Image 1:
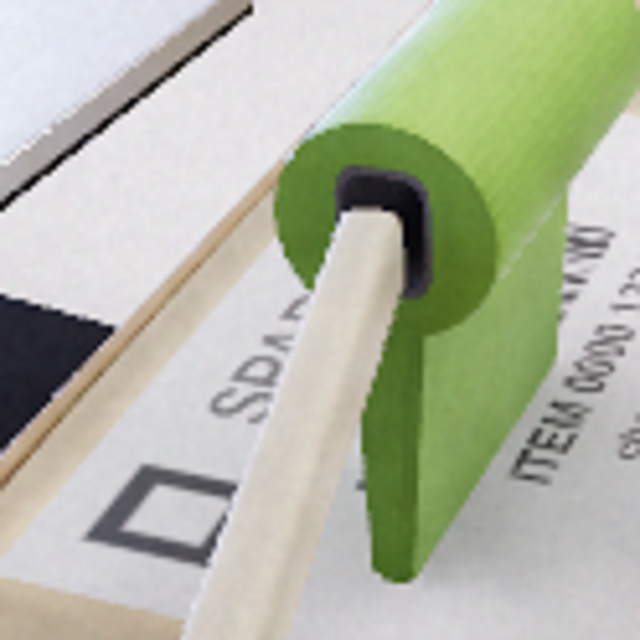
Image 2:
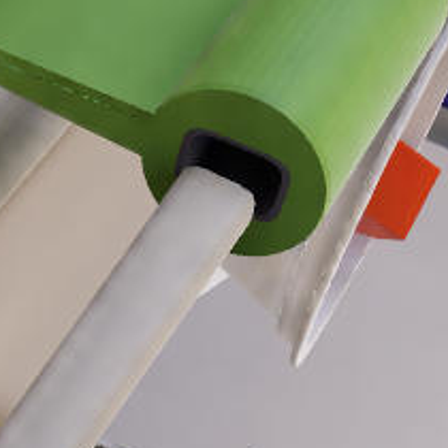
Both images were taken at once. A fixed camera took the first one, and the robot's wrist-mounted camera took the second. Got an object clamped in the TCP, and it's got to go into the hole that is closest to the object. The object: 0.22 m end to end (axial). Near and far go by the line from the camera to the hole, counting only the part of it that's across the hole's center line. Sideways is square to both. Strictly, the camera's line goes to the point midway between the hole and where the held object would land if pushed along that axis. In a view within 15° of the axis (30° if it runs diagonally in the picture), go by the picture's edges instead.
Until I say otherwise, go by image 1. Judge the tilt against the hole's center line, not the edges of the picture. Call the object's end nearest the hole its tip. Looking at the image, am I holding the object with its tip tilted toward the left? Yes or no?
Yes
